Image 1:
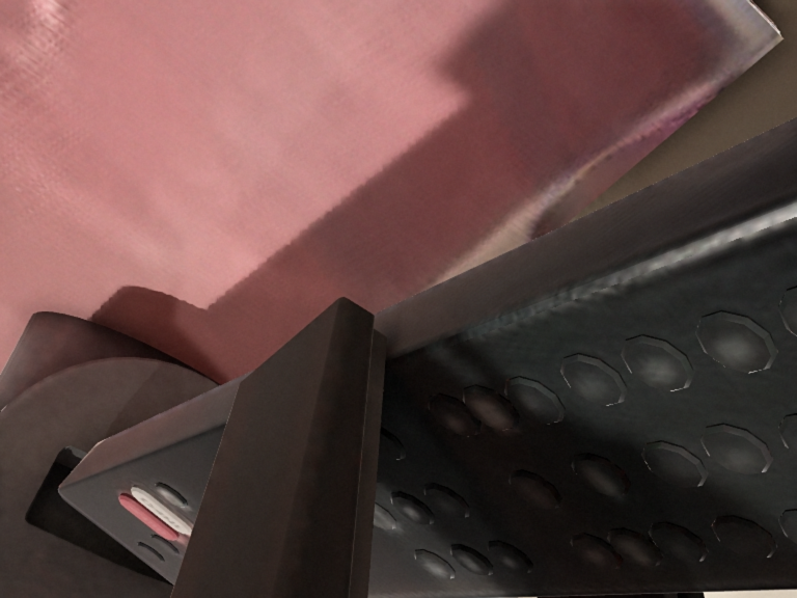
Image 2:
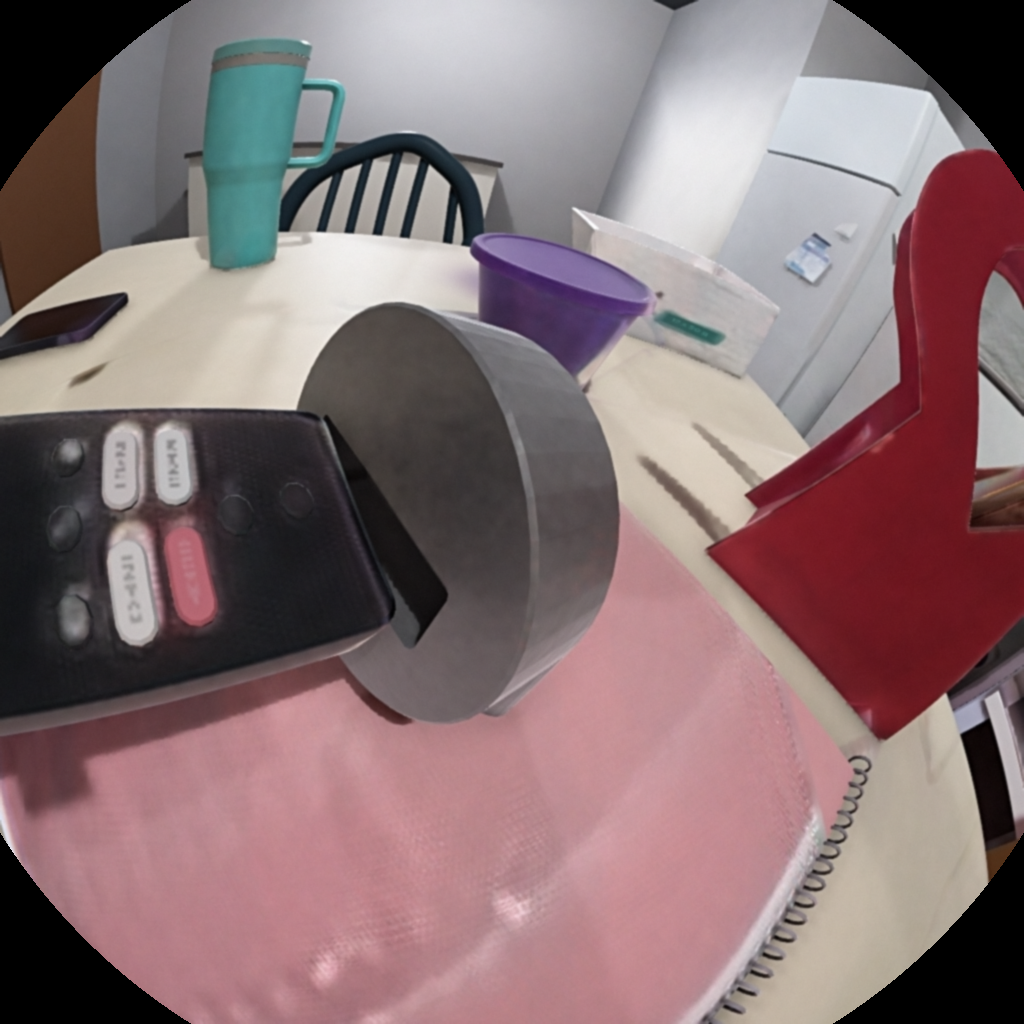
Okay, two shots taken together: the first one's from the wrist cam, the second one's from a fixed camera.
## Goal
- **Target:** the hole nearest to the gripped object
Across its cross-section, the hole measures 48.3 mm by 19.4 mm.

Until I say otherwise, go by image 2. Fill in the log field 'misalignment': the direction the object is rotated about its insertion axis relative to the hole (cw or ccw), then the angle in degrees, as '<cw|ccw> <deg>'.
cw 13
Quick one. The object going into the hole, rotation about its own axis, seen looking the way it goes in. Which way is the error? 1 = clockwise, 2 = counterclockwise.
1
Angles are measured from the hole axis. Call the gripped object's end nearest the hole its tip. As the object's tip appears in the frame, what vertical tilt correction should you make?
Tip tilted up
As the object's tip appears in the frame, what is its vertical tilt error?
Tip tilted down
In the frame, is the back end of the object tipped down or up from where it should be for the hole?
up
